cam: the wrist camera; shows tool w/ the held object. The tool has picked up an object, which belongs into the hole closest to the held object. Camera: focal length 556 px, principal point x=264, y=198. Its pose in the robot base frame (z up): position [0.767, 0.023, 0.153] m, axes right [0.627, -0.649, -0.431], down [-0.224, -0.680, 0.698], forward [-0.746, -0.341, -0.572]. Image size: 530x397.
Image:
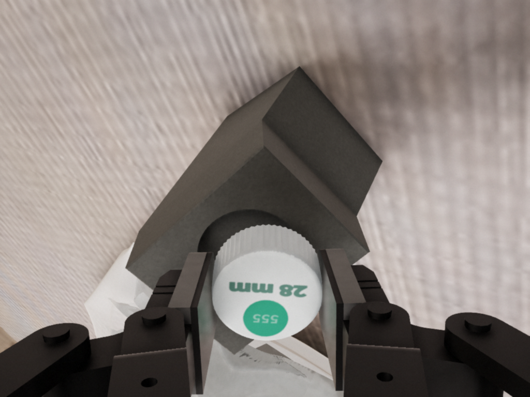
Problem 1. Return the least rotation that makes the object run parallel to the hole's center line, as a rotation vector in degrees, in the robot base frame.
[0, 0, 0]

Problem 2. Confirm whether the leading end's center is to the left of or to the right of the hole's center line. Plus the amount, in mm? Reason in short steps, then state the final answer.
Leading end at x=266, y=270, hole at x=249, y=255
Gap along the axis ≈ 13.4 mm
Pushed straight in, it lands at x=265, y=247
Its miss has a component of 16.7 px to the right
Scale that way ≈ 3.2 px/mm
Offset = 16.7 / 3.2 = 5.2 mm
Answer: Right, 5.2 mm

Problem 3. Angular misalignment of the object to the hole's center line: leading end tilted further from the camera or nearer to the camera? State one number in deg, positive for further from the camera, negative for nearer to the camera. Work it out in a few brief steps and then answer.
If it were straight, the object would be seen about 33° from end-on
It's seen about 33° from end-on
Its rear end leans 33 - 33 = 0°
Answer: 0

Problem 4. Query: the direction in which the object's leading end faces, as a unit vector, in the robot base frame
[-0.59, -0.01, -0.81]

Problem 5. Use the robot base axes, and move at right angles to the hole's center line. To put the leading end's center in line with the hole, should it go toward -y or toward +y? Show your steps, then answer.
Move to the right ≈ -5.2 mm, along [0.62, -0.64, -0.46]
Move further from the camera ≈ 2.9 mm, along [-0.51, -0.77, 0.38]
y: -5.2 × -0.64 + 2.9 × -0.77 = 1.1 mm
Answer: +y

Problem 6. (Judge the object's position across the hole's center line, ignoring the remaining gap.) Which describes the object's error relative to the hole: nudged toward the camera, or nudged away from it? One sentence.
It's nudged toward the camera.

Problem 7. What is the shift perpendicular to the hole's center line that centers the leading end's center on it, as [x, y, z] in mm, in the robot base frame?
[-4.7, 1.1, 3.5]
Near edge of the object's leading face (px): x=266, y=223
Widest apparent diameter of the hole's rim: 103 px
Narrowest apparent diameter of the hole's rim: 88 px
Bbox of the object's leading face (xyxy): [213, 223, 319, 314]
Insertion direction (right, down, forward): [-0.02, -0.43, 0.90]
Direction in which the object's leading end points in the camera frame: [-0.01, -0.43, 0.90]
